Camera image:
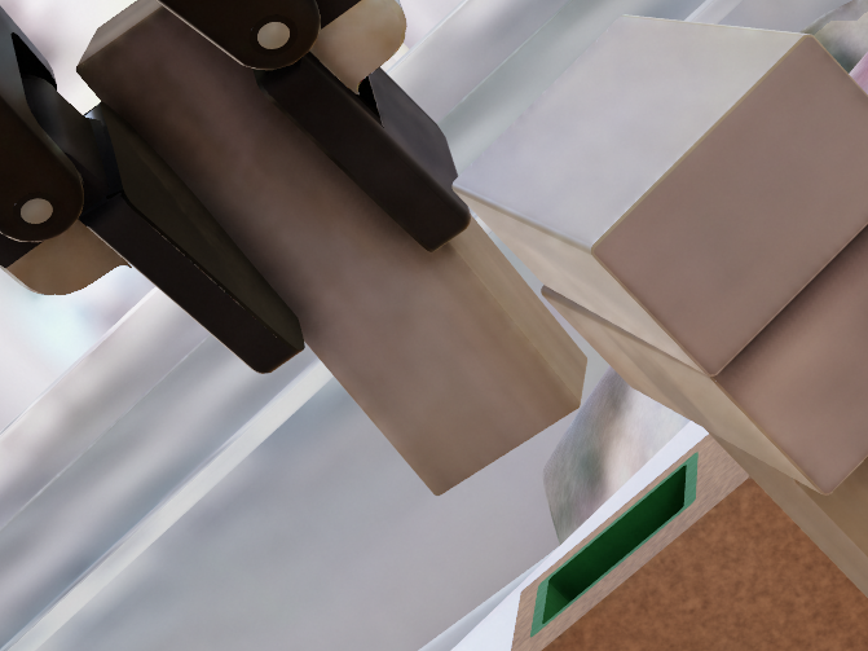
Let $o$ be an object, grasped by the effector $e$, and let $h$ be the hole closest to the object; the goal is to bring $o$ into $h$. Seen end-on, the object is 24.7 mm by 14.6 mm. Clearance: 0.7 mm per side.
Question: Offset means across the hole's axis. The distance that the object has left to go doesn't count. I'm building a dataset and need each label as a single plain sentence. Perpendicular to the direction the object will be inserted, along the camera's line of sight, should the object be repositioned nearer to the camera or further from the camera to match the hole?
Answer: It should be repositioned nearer to the camera.

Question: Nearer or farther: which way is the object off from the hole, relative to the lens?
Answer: Farther

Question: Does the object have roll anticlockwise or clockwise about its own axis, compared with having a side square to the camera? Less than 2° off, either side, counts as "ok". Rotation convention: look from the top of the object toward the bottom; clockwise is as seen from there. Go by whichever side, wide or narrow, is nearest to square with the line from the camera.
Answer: clockwise

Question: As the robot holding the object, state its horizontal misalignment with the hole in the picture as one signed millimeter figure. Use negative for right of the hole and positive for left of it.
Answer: -1 mm

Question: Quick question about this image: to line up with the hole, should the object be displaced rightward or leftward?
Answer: It should be displaced leftward.

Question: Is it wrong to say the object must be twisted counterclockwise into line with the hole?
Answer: No

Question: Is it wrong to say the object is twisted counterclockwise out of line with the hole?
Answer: Yes

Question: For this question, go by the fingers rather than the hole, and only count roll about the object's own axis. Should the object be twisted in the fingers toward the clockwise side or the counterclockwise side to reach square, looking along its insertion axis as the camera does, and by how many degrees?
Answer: the counterclockwise side, 6 degrees

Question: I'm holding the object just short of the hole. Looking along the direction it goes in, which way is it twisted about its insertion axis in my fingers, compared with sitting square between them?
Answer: Clockwise

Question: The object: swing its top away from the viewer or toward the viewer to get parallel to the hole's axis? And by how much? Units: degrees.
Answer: away, 6°

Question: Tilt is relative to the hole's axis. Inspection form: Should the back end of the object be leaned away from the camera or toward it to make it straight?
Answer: The back end should be leaned 6° away from the camera.
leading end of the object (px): [513, 428]
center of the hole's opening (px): [614, 543]
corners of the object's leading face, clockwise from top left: [447, 449], [590, 358], [582, 407], [436, 500]
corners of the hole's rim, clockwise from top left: [548, 579], [686, 463], [683, 507], [541, 625]
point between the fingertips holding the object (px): [352, 256]
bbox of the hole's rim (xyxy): [541, 463, 686, 625]
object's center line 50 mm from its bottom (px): [282, 148]
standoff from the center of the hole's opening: 21 mm
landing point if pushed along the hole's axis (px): [618, 535]
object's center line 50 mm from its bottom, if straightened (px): [253, 164]
